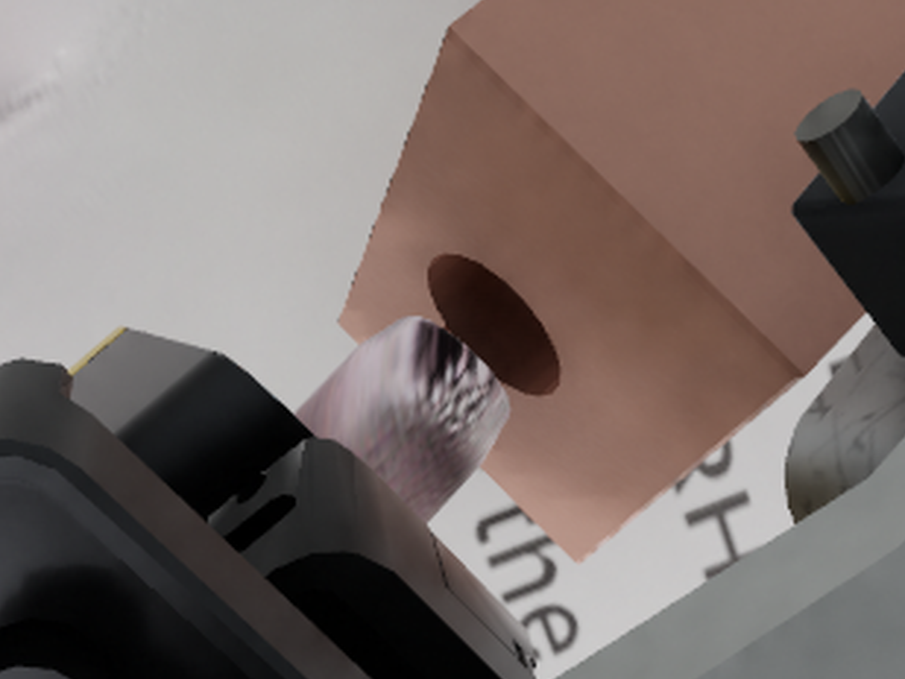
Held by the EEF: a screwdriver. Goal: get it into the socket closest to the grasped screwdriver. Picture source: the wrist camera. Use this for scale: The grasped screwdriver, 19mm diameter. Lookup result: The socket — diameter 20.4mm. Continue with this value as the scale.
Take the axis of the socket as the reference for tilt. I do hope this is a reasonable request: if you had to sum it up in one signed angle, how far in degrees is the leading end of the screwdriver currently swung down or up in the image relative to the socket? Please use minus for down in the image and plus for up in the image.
+5°
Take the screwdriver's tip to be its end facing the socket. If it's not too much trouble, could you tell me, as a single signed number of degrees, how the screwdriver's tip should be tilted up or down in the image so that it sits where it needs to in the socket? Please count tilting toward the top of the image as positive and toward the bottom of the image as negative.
-5°
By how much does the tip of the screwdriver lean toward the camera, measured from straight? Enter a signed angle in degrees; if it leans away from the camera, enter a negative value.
9°
